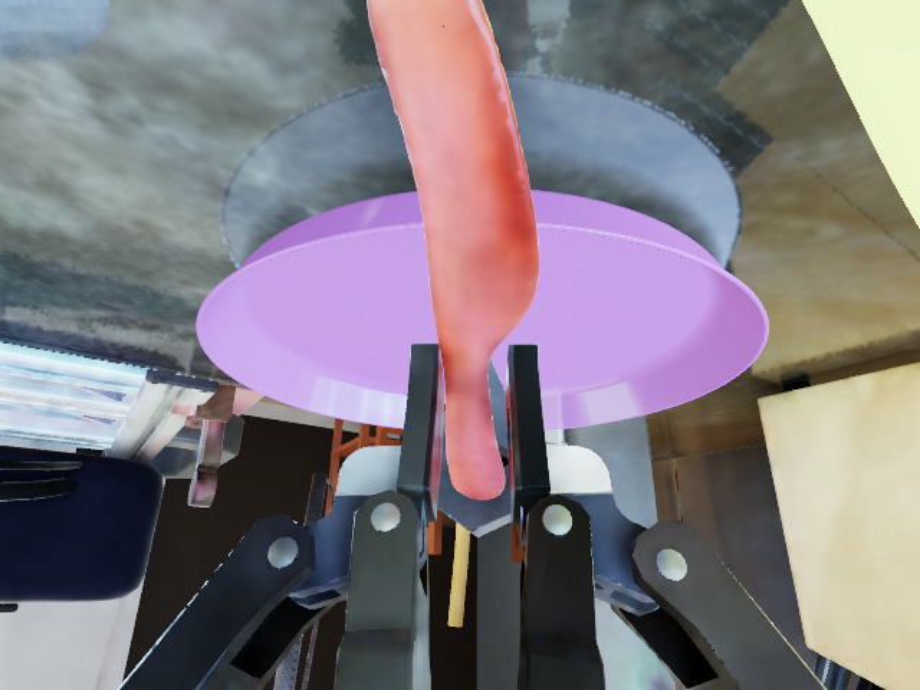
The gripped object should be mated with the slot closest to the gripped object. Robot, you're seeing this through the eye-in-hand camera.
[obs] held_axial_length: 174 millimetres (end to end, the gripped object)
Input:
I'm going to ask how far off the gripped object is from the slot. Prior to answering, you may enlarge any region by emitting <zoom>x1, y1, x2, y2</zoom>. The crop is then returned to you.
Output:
<zoom>400, 420, 580, 600</zoom>
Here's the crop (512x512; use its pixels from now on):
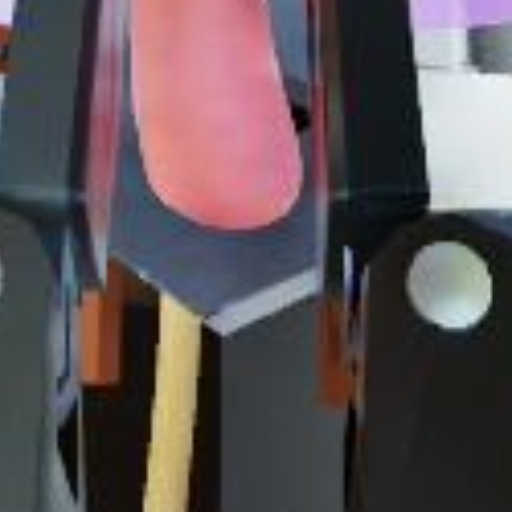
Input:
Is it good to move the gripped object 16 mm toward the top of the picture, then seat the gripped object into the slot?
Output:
Not yet. Tilt the gripped object's back end 4 degrees to the left and 15 degrees toward the bottom of the picture, pivoting on its leading end. Then make that move, and guide it straight in.
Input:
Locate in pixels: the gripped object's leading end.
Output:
(225, 220)
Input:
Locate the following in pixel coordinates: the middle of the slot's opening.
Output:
(221, 101)
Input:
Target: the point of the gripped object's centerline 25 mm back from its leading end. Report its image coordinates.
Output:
(222, 138)
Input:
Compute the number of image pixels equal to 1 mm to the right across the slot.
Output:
7.5
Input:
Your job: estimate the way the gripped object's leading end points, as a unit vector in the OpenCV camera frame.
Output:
[0.04, 0.60, 0.80]
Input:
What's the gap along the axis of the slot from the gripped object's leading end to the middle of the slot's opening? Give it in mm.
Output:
Unclear from nearly end-on: about 0 to 18 mm. A side view would help.
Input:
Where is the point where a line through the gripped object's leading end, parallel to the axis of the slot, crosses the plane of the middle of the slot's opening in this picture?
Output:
(226, 221)
